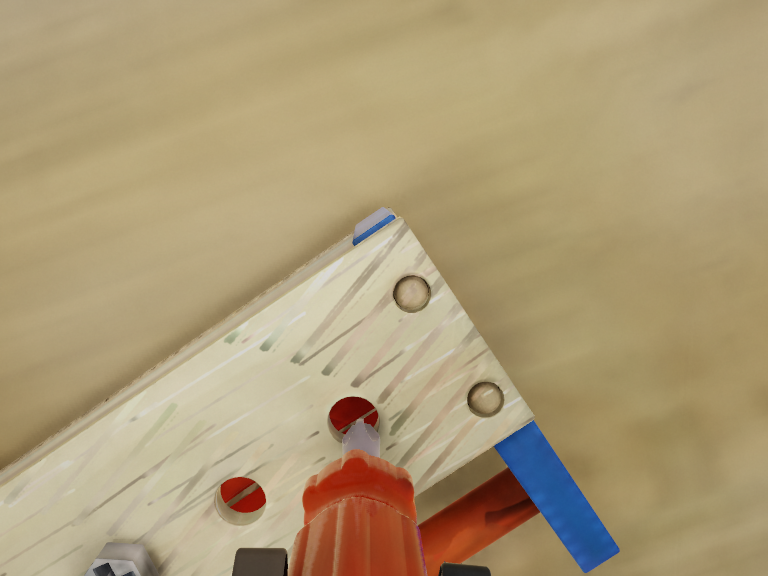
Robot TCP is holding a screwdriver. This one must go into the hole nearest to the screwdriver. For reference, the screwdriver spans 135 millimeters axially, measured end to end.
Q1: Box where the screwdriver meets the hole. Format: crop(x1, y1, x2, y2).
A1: crop(310, 350, 420, 460)
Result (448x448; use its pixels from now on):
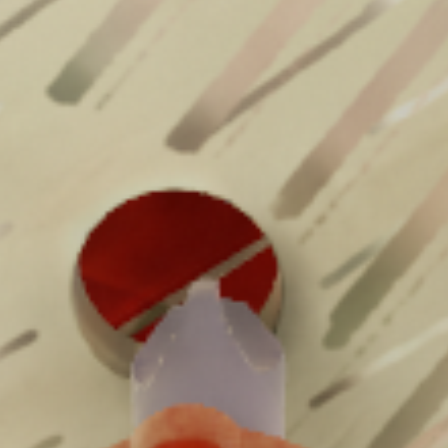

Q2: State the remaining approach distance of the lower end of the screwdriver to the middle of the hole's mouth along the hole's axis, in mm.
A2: 0.1 mm

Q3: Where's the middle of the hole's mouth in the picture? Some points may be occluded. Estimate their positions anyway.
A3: (176, 291)

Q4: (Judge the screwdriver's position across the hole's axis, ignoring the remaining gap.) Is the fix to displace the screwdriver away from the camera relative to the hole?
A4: No

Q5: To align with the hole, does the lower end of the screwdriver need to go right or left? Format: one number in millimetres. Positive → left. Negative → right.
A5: 2.3

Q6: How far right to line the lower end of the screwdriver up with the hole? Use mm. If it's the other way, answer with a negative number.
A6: -2.3

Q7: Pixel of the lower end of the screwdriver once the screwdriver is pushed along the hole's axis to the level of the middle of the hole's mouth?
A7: (208, 312)

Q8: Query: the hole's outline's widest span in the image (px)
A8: 209

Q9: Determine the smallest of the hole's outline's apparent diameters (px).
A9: 200

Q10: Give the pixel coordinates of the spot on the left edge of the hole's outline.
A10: (71, 290)

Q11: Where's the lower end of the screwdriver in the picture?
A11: (208, 312)
